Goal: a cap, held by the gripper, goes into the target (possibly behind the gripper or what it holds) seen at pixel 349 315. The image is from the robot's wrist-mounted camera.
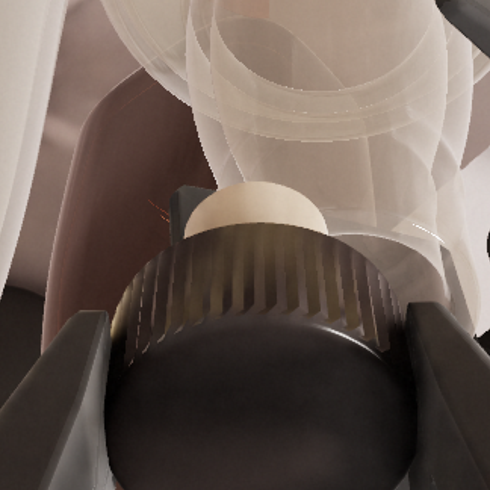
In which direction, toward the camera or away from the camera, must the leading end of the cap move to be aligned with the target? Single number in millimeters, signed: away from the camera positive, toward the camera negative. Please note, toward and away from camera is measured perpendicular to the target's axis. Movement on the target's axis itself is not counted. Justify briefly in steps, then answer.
Leading end at [255, 234], target at [349, 315]
Gap along the axis ≈ 1.0 mm
Pushed straight in, it lands at [255, 228]
Its miss has a component of 89.6 px toward the camera
Scale that way ≈ 6.86 px/mm
Offset = 89.6 / 6.86 = 13.1 mm
Answer: +13.1

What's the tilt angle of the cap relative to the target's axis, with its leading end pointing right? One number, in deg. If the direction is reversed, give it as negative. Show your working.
Leading end at [255, 234]
20 mm back along its center line: [259, 376]
If it were straight, that would be at [253, 381]
The difference has a component of 6.1 px right
At about 10.87 px/mm, that's 6.1 / 10.87 = 0.6 mm
Its rear end leans asin(0.6 / 20) = 2° that way, so its leading end points left
Answer: -2

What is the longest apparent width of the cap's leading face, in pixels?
143 px

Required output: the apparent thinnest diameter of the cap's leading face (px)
113 px

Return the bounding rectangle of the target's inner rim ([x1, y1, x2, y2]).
[249, 237, 451, 386]

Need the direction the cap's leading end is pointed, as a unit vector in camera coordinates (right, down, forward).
[-0.01, -0.43, 0.90]
